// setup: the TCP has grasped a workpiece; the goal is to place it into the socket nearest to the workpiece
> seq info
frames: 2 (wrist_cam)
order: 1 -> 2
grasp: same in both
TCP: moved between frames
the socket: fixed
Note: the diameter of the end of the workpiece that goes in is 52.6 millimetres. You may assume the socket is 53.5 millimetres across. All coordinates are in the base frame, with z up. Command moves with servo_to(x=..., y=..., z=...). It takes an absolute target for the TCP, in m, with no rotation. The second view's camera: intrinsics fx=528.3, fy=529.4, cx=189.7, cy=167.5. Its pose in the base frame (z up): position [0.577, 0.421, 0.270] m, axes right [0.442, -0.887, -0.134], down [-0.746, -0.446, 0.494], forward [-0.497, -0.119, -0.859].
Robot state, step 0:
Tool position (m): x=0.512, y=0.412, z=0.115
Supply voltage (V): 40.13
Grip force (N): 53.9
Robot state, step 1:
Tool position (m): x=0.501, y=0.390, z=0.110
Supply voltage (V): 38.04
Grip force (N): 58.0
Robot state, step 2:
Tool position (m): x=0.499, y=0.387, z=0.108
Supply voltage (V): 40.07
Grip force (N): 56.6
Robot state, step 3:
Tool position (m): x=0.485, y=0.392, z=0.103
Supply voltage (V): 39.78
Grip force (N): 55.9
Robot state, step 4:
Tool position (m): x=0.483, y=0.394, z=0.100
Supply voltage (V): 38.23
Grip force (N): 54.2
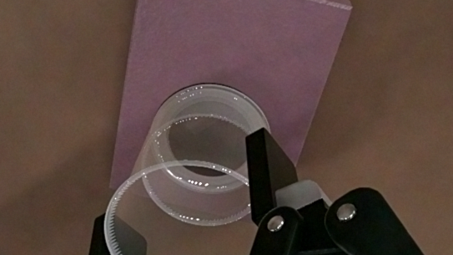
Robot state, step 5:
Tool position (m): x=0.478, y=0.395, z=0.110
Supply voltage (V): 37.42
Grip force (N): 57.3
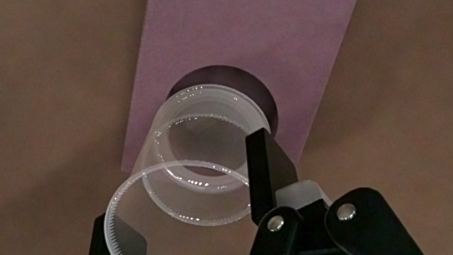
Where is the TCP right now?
x=0.478, y=0.395, z=0.110
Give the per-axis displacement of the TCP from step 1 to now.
x=-0.023, y=0.005, z=0.000
